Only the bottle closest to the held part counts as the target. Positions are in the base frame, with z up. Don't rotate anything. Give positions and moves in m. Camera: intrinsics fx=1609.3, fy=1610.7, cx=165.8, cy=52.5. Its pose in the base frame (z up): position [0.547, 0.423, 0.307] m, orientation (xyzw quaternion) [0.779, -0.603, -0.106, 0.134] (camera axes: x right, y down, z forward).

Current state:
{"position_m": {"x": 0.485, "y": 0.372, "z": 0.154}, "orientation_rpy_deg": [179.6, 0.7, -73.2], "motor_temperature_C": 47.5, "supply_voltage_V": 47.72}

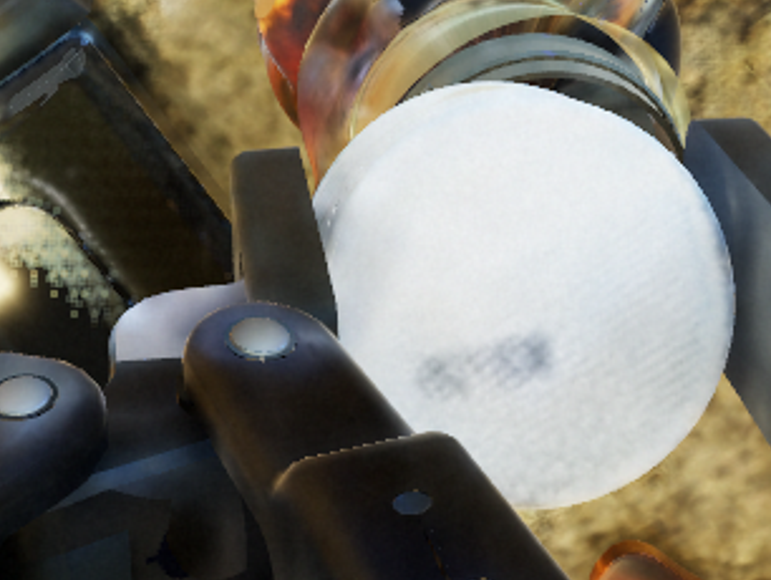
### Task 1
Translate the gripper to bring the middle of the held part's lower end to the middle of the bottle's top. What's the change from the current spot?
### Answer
{"x": 0.005, "y": -0.007, "z": -0.010}

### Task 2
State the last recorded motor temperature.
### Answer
47.5 C
